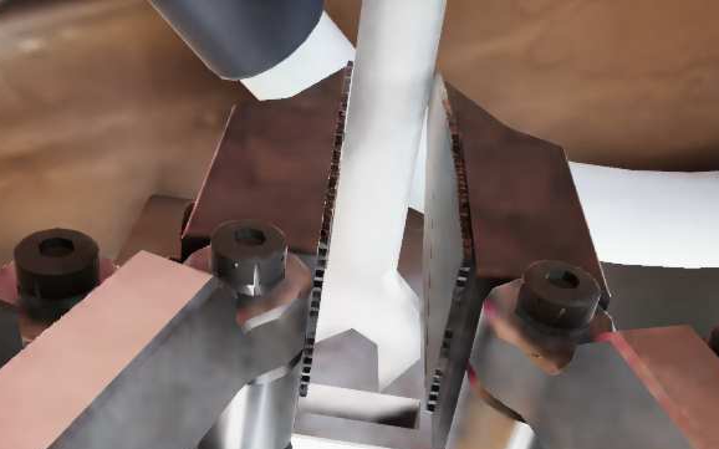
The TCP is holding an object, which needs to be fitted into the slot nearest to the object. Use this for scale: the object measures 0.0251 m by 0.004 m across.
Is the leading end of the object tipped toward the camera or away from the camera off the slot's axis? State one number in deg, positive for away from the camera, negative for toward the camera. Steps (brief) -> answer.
Leading end at (342, 380)
50 mm back along its center line: (385, 131)
If it were straight, that would be at (382, 127)
The difference has a component of 3.5 px toward the camera
At about 2.83 px/mm, that's 3.5 / 2.83 = 1.2 mm
Its rear end leans asin(1.2 / 50) = 1° that way, so its leading end points away from the camera
So: 1

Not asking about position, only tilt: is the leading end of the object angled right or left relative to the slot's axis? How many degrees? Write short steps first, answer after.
Leading end at (342, 380)
50 mm back along its center line: (385, 131)
If it were straight, that would be at (382, 127)
The difference has a component of 3.0 px right
At about 6.73 px/mm, that's 3.0 / 6.73 = 0.4 mm
Its rear end leans asin(0.4 / 50) = 0° that way
So: 0°

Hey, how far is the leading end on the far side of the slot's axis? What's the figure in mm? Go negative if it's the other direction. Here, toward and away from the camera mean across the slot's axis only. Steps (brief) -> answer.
Leading end at (342, 380), slot at (339, 402)
Gap along the axis ≈ 1.6 mm
Pushed straight in, it lands at (341, 387)
Its miss has a component of 15.3 px away from the camera
Scale that way ≈ 3.78 px/mm
Offset = 15.3 / 3.78 = 4.0 mm
So: 4.0

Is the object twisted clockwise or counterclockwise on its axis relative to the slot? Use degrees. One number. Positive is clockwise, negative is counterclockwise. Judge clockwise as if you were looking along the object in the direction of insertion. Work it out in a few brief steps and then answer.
Across its leading end, its midline runs from (301, 374) to (383, 386)
Matched to the slot, that would run from (301, 374) to (383, 387)
So it's rolled about 1° counterclockwise
So: -1
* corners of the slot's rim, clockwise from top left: (261, 375), (420, 399), (419, 430), (254, 405)
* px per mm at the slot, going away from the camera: 3.9
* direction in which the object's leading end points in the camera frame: [-0.12, 0.82, 0.56]
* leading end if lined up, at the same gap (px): (340, 395)
